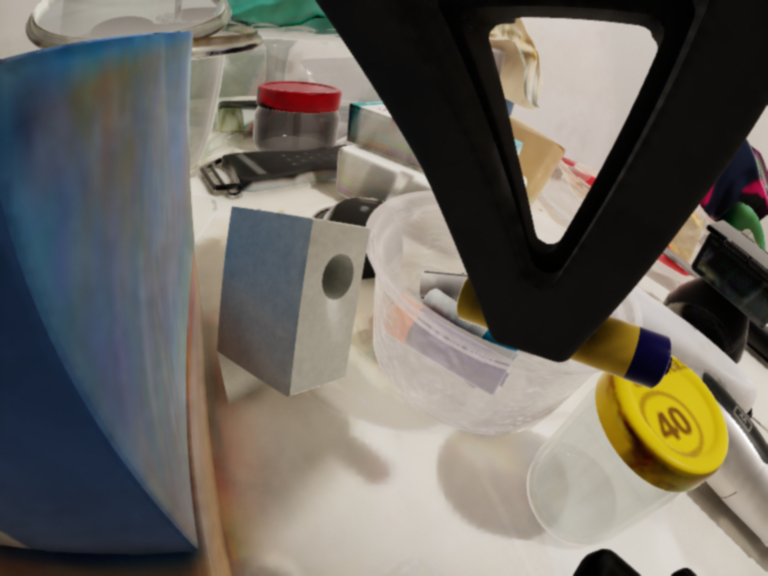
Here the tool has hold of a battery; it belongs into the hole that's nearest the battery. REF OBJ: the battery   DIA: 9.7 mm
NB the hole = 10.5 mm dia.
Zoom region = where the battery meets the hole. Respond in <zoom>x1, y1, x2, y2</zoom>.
<zoom>210, 100, 600, 490</zoom>
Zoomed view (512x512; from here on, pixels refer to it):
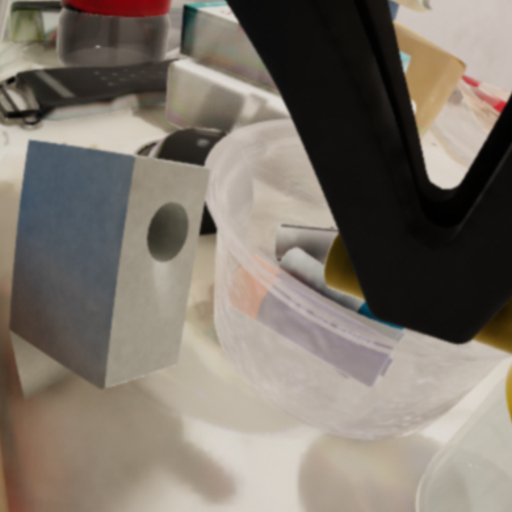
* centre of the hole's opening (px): (168, 232)
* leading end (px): (335, 256)
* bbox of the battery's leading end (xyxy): [321, 225, 348, 286]
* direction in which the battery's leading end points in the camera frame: [-0.82, -0.29, 0.50]
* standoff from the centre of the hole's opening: 28.1 mm
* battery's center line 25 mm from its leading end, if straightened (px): (497, 300)
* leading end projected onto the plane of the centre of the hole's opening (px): (191, 218)
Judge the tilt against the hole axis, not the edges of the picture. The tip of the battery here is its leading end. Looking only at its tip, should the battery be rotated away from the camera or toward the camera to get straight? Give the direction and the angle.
Away from the camera, 2°
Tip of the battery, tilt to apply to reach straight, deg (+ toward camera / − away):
-2°
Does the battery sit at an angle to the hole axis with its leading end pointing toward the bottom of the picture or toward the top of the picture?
up
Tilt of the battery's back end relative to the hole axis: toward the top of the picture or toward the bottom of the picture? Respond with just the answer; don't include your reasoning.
down
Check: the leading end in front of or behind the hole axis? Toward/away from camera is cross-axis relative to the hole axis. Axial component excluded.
behind
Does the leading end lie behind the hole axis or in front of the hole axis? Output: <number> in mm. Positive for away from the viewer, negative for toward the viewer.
5.0
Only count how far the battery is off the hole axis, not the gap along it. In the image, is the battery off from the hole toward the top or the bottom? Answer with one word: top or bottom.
top
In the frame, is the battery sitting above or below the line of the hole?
Above
